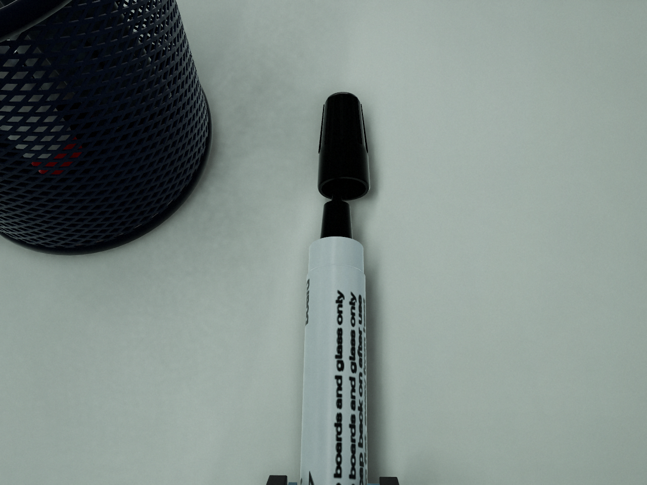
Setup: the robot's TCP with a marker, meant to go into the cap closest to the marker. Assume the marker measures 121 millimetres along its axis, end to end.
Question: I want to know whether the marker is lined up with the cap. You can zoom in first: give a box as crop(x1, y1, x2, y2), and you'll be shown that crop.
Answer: crop(260, 120, 410, 270)
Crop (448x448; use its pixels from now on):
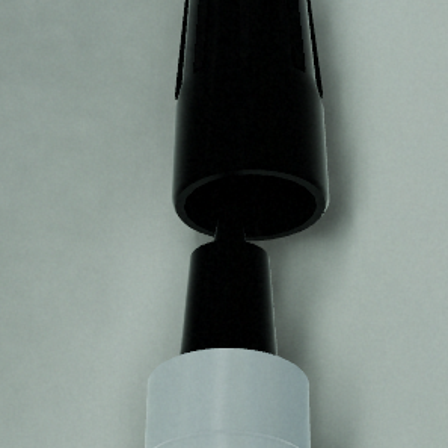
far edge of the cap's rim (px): (250, 237)
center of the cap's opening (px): (250, 206)
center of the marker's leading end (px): (230, 208)
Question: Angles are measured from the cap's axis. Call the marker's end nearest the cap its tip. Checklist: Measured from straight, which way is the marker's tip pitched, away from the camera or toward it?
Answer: The tip is pitched 4° away from the camera.
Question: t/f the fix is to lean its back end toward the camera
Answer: false
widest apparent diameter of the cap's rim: 130 px
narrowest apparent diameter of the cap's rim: 62 px
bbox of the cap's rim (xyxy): [185, 174, 315, 236]
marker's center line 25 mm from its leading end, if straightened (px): (232, 439)
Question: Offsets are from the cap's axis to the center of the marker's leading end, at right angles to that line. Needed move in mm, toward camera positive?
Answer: -2.4 mm
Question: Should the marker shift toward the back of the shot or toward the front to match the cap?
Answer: Toward the back
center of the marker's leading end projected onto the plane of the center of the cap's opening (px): (230, 195)
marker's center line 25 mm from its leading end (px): (227, 432)
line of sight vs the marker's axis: 58°
